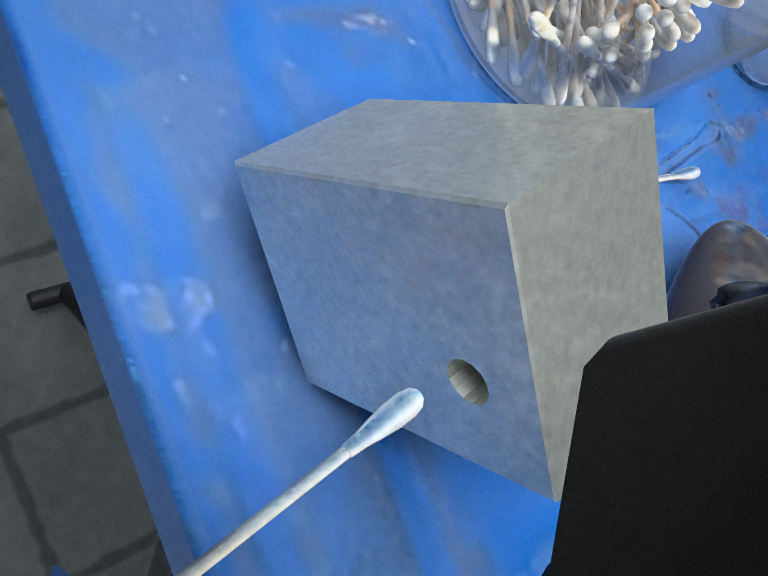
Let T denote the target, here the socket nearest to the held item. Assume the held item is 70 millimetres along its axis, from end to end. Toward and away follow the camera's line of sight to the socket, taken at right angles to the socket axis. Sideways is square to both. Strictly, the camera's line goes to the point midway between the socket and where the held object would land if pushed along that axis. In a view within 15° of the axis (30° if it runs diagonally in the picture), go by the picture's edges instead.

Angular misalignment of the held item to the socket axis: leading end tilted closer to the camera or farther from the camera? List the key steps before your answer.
If it were straight, the held item would be seen about 61° from end-on
It's seen about 65° from end-on
Its rear end leans 65 - 61 = 4° farther from the camera, so its leading end points closer to the camera
Answer: closer

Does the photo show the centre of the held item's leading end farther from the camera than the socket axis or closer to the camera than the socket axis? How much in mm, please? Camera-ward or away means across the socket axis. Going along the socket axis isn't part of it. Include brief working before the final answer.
Leading end at (419,394), socket at (467,381)
Gap along the axis ≈ 11.4 mm
Pushed straight in, it lands at (467,356)
Its miss has a component of 16.6 px closer to the camera
Scale that way ≈ 3.36 px/mm
Offset = 16.6 / 3.36 = 4.9 mm
Answer: closer, 4.9 mm

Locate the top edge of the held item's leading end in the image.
(411,383)

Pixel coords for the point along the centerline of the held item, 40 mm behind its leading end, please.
(199,567)

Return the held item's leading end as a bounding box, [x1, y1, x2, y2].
[410, 383, 428, 404]

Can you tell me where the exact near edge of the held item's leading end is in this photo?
(423,390)

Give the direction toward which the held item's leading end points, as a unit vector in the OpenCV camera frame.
[0.73, -0.49, 0.47]

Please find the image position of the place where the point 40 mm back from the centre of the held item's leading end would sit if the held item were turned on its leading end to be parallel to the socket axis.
(201,565)
